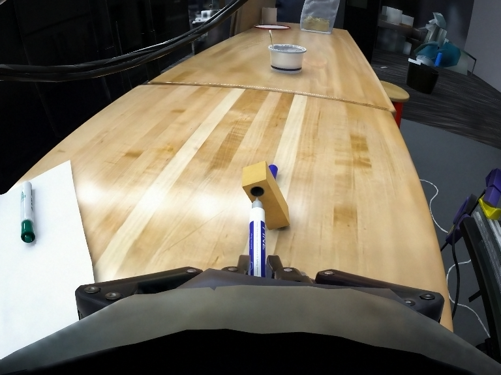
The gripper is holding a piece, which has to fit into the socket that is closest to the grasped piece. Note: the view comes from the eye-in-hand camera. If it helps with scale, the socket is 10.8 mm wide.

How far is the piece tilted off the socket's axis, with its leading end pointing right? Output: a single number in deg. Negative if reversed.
-1
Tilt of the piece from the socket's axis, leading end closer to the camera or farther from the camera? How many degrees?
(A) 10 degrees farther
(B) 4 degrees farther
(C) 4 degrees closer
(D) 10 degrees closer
C
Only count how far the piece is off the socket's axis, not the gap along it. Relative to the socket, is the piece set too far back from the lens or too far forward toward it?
Too far back from the lens, 3.4 mm.
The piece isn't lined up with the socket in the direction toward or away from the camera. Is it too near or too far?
Too far
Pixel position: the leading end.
[257, 197]
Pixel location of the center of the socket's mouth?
[257, 191]
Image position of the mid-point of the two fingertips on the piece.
[258, 271]
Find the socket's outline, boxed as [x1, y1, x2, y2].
[250, 186, 263, 196]
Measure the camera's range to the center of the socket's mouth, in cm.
21.2 cm
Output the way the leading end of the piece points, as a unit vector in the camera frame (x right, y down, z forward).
[0.01, -0.72, 0.69]
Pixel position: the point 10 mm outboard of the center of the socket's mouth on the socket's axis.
[257, 200]
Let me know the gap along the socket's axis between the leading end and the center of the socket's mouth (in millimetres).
3.8
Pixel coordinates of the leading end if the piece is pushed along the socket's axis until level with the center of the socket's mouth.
[257, 194]
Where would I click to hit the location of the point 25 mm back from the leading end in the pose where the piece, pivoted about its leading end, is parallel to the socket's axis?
[256, 221]
